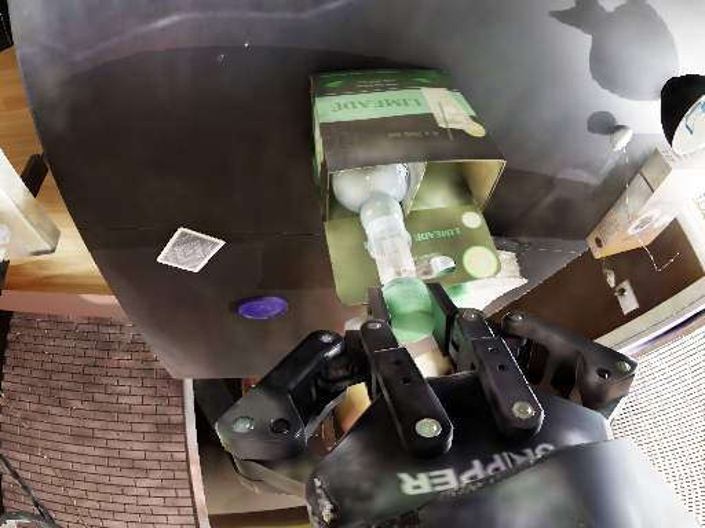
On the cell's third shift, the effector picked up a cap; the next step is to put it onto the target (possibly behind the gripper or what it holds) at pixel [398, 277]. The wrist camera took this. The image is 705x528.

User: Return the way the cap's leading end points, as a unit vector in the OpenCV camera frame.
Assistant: [-0.07, -0.64, 0.77]
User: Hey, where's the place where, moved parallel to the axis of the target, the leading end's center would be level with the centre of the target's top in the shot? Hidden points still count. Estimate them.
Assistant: x=397, y=276
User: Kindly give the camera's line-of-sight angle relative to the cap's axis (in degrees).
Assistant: 46 degrees
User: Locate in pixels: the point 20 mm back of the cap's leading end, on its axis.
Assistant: x=410, y=324
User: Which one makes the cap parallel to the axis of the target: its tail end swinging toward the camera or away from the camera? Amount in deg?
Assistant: away, 23 degrees
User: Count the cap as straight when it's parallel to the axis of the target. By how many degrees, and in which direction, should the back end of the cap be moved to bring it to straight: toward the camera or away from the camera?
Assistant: 23°, away from the camera
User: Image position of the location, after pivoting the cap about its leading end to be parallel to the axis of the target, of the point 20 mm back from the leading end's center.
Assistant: x=412, y=330
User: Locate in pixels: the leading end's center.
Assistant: x=402, y=294
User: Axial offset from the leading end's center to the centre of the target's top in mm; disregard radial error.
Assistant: 11 mm
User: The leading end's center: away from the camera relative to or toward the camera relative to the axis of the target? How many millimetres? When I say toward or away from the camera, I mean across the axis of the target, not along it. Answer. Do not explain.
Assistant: toward, 2 mm
